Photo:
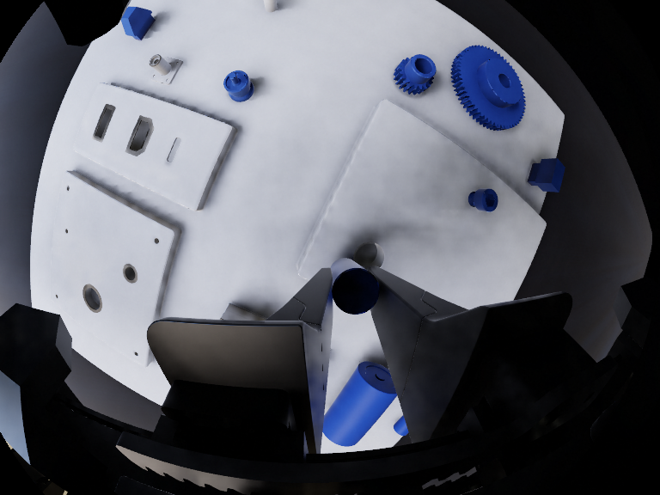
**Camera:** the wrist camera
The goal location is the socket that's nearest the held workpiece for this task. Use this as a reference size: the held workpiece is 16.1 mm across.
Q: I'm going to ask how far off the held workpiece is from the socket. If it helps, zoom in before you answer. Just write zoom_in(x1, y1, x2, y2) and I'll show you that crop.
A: zoom_in(240, 210, 390, 360)
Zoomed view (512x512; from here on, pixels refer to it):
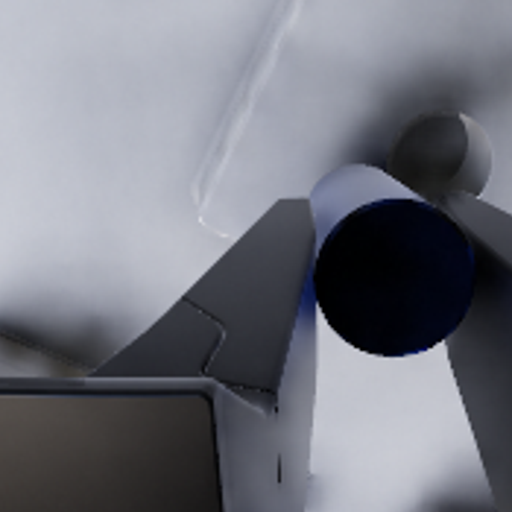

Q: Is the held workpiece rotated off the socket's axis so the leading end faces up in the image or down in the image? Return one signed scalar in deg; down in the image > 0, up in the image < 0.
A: 10.2

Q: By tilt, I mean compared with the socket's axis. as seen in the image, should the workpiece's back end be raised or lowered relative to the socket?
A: it should be lowered.

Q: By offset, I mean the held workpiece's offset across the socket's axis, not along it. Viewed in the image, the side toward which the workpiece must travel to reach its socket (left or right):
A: Right

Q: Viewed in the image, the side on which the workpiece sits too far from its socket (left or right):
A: Left

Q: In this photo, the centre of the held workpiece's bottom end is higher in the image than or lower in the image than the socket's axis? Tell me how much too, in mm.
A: 7 mm lower

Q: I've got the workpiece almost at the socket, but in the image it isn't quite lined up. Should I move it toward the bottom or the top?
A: top

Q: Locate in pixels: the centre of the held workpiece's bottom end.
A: (356, 216)

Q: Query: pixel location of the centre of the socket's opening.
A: (440, 164)

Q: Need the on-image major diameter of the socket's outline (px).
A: 108

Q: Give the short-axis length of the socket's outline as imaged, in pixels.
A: 101

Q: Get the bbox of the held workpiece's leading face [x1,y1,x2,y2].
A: [303, 164, 408, 268]

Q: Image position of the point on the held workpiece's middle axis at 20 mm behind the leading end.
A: (368, 236)

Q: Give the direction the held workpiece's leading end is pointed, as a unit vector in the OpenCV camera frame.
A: [-0.02, -0.03, 1.00]

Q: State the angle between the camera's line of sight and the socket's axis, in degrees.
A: 20.1

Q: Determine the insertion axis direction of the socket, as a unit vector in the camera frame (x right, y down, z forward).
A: [-0.10, -0.20, 0.97]

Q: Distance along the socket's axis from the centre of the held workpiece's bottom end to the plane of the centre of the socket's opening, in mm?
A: 2 mm

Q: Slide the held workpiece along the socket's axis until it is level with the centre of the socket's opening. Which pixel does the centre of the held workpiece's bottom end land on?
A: (354, 212)
